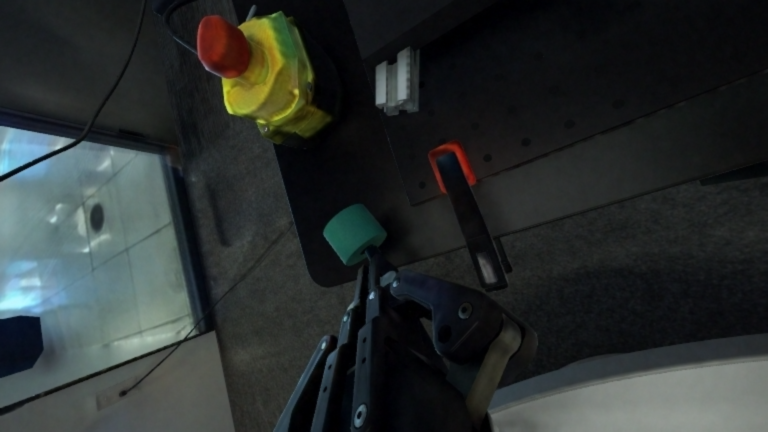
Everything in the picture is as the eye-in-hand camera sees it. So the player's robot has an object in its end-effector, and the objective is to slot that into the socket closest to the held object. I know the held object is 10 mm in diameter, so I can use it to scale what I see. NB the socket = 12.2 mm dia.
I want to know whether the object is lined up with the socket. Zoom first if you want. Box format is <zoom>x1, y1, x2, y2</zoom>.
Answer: <zoom>340, 200, 440, 300</zoom>
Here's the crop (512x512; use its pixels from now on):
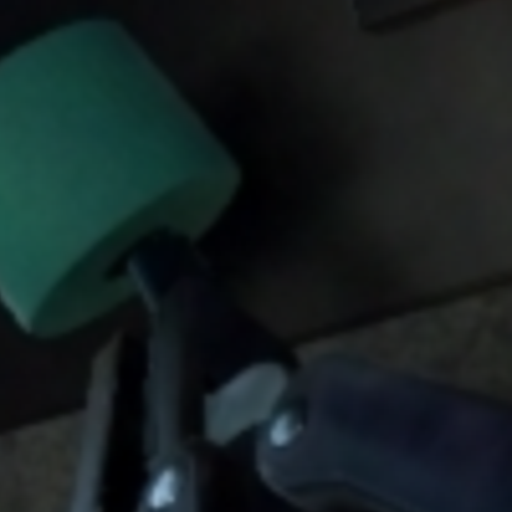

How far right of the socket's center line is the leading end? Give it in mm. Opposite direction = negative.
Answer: 2.3

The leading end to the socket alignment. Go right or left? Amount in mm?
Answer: Left, 2.3 mm

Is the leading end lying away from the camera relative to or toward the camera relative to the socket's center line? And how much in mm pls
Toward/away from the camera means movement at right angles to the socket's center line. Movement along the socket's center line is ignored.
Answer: Can't tell exactly from this view: somewhere between 5.0 mm toward and 8.0 mm away. A closer look or another angle would help.
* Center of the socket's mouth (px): (138, 253)
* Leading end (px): (159, 253)
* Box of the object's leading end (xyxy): [127, 230, 190, 275]
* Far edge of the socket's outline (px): (144, 260)
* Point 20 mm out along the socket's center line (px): (224, 363)
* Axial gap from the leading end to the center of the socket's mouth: 1.9 mm
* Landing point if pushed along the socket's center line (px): (151, 243)
